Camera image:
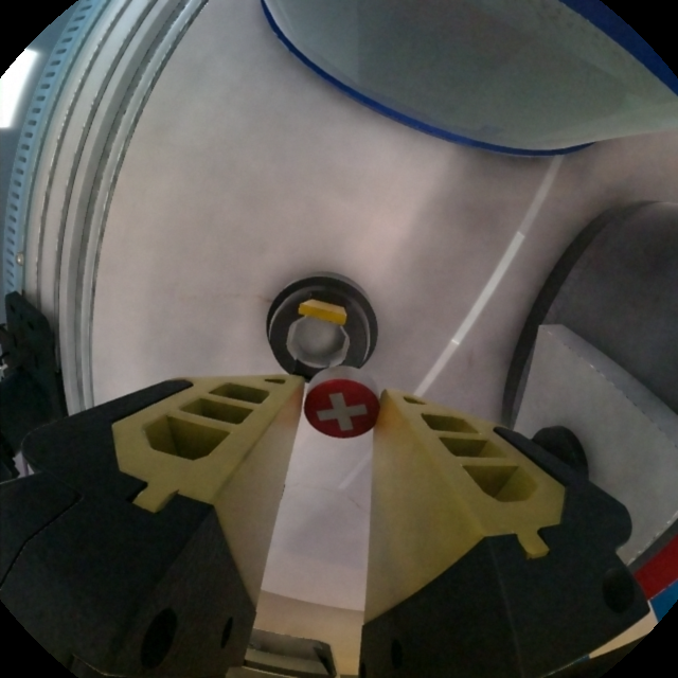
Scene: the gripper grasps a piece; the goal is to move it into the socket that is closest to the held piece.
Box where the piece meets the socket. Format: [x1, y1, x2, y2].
[250, 220, 480, 450]
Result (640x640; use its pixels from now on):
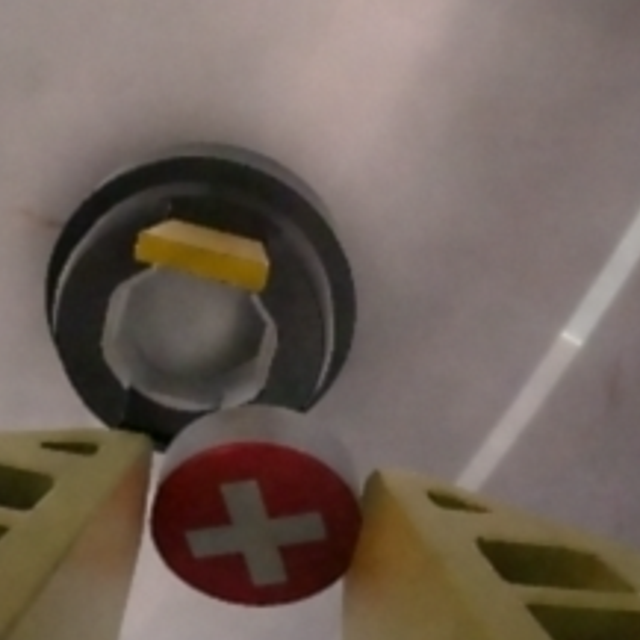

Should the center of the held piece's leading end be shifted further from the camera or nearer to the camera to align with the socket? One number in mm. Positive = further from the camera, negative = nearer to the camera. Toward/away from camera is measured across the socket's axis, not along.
3.9

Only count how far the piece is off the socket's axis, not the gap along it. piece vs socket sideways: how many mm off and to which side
12.5 mm, right

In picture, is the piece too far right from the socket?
Yes

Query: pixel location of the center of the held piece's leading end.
(259, 487)

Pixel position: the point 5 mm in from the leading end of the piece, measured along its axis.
(257, 516)

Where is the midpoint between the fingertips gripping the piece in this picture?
(260, 491)

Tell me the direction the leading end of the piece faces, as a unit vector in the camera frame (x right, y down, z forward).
[0.07, -0.45, 0.89]

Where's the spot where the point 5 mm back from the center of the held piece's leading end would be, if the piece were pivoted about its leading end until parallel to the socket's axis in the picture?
(257, 514)

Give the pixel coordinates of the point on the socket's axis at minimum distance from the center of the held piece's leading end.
(143, 494)

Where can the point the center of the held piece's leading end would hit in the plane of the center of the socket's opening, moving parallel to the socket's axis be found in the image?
(271, 347)
